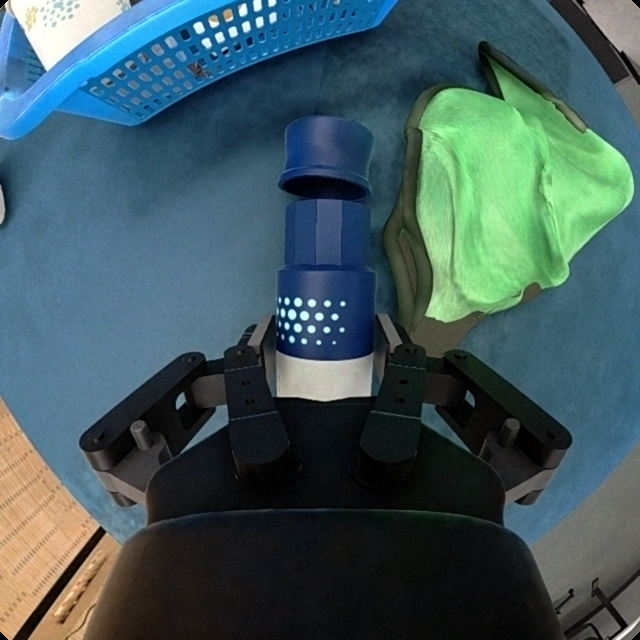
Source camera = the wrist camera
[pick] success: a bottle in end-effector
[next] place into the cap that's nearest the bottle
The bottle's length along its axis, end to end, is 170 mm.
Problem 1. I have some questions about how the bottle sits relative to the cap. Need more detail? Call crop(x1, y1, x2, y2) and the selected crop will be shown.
crop(200, 130, 540, 470)
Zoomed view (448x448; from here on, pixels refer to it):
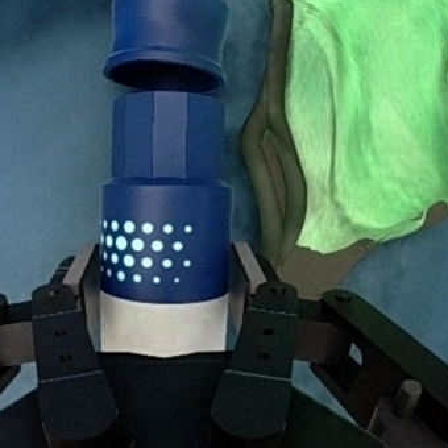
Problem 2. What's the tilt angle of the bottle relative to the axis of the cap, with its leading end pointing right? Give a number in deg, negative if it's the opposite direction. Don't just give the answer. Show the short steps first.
Leading end at (168, 103)
50 mm back along its center line: (165, 236)
If it were straight, that would be at (155, 236)
The difference has a component of 10.1 px right
At about 2.68 px/mm, that's 10.1 / 2.68 = 3.8 mm
Its rear end leans asin(3.8 / 50) = 4° that way, so its leading end points left
=> -4
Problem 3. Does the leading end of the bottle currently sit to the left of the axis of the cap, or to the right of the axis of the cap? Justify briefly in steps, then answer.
Leading end at (168, 103), cap at (163, 79)
Gap along the axis ≈ 10.8 mm
Pushed straight in, it lands at (171, 76)
Its miss has a component of 7.1 px right
Scale that way ≈ 2.62 px/mm
Offset = 7.1 / 2.62 = 2.7 mm
=> Right
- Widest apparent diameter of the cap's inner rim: 112 px
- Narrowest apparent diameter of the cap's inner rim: 29 px
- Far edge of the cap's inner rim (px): (162, 92)
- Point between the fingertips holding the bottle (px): (164, 270)
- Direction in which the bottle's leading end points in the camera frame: [0.02, -0.99, -0.15]
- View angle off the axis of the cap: 74 deg
